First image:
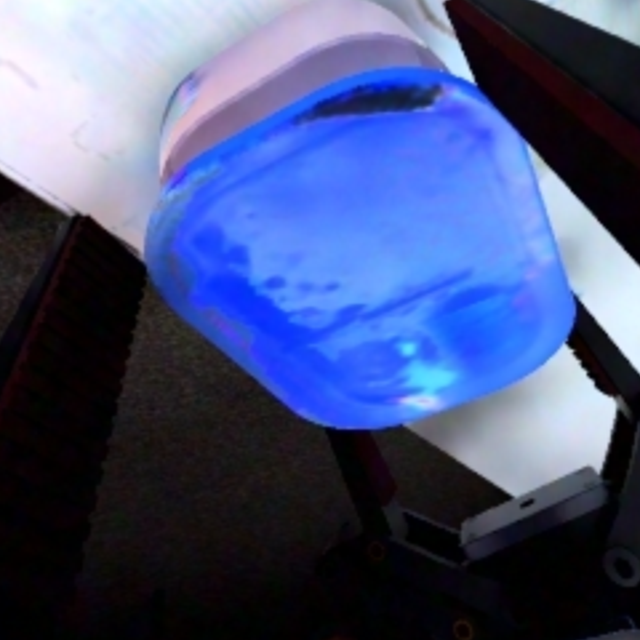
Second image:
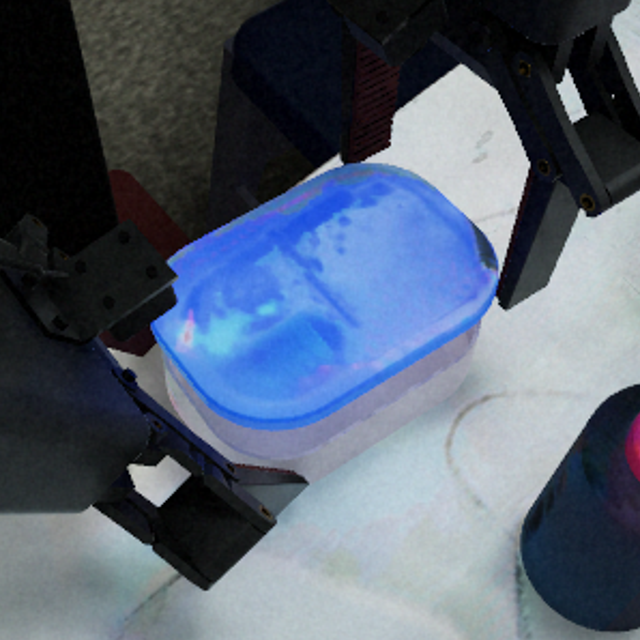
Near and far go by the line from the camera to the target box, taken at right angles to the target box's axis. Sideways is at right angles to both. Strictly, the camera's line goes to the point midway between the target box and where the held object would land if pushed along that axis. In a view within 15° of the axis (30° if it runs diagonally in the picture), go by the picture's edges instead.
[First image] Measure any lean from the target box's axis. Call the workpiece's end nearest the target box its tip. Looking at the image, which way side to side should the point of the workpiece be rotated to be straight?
Left
